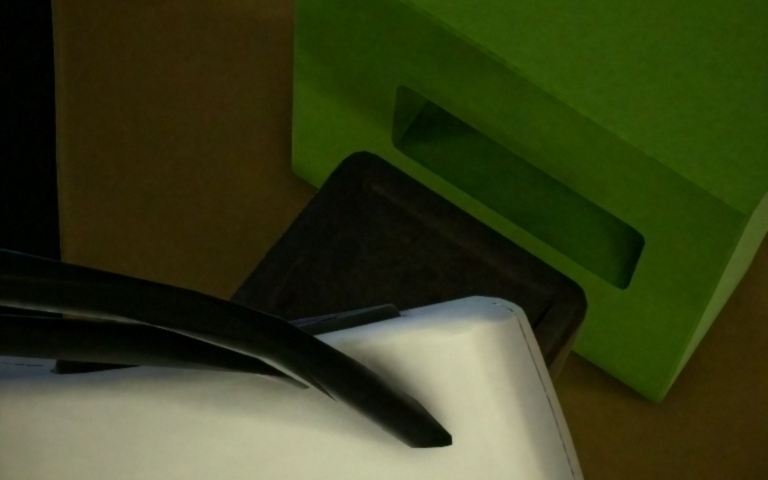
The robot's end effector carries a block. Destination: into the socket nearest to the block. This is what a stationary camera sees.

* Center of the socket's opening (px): (514, 189)
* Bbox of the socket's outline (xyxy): [390, 80, 647, 293]
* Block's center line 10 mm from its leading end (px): (435, 292)
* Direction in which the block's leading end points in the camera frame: [0.54, -0.69, 0.48]
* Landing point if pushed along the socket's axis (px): (523, 169)
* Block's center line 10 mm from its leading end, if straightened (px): (434, 297)
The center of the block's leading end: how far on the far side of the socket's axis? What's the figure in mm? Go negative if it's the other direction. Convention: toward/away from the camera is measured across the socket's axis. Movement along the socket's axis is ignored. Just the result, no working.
-11.2
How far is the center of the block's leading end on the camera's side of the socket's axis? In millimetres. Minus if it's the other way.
11.2
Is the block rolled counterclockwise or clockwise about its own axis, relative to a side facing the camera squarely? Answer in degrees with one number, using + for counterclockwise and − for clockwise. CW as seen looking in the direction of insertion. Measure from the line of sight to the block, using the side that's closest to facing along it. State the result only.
9
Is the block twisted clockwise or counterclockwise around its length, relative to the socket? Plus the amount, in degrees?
0°
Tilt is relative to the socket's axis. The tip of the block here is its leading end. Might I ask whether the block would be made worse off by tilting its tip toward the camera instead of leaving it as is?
No
